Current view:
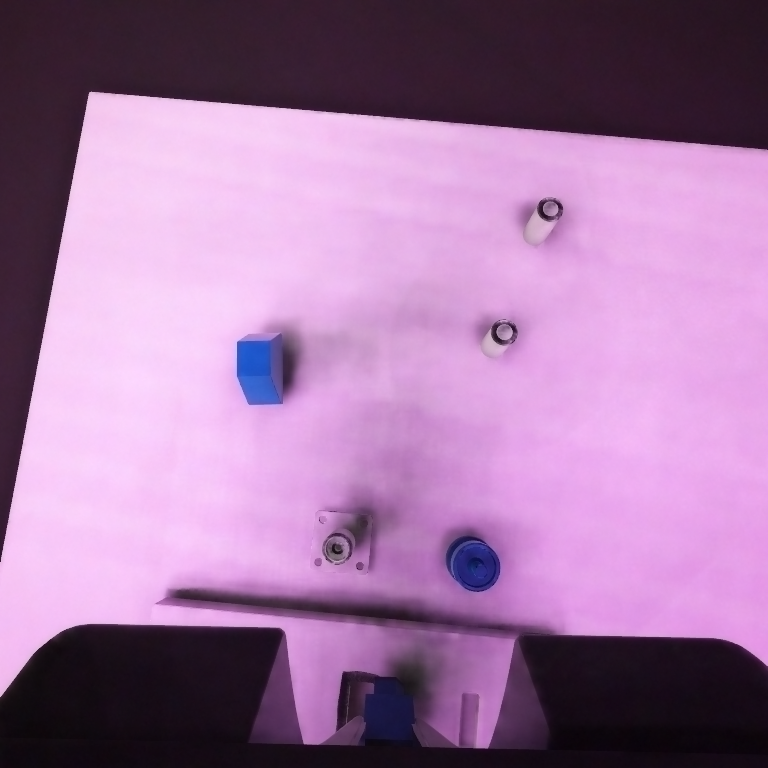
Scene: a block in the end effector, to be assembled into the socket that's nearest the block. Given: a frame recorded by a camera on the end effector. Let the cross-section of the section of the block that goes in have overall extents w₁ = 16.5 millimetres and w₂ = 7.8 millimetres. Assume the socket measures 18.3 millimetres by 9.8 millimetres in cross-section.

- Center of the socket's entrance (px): (364, 717)
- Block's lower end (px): (388, 705)
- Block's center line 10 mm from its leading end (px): (388, 731)
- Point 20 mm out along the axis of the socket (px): (361, 751)
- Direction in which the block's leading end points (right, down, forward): [0.01, -0.10, 0.99]
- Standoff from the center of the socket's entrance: 3.9 mm
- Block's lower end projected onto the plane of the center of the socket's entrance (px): (388, 700)
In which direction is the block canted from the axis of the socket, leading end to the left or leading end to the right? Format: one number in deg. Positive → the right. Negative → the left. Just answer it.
0
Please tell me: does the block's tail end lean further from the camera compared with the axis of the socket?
Yes
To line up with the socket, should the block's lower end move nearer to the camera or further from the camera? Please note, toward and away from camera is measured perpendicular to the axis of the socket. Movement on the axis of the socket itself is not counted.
Further
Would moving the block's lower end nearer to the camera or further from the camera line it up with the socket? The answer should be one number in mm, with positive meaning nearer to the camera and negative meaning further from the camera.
-4.6
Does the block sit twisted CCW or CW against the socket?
It sits twisted 4° CCW.
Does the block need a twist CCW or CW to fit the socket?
It needs a 4° twist CW.
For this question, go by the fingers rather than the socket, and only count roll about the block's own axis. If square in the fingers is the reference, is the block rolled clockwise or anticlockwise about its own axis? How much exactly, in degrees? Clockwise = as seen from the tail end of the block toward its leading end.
Clockwise, 1 deg
